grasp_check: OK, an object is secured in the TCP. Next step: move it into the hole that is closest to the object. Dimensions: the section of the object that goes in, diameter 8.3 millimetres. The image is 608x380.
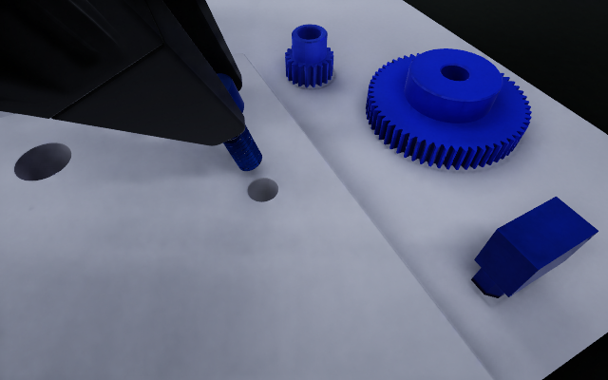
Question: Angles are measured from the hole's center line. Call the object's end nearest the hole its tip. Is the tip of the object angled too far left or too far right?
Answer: Too far right

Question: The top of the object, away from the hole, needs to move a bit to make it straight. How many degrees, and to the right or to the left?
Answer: 15° to the right

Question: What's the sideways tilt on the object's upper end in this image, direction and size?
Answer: Left, 15°

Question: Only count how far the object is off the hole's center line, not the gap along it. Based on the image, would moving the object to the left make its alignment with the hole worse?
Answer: Yes

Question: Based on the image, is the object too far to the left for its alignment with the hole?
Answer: Yes

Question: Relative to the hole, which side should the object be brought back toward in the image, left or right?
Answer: Right

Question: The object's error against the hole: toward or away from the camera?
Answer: Away
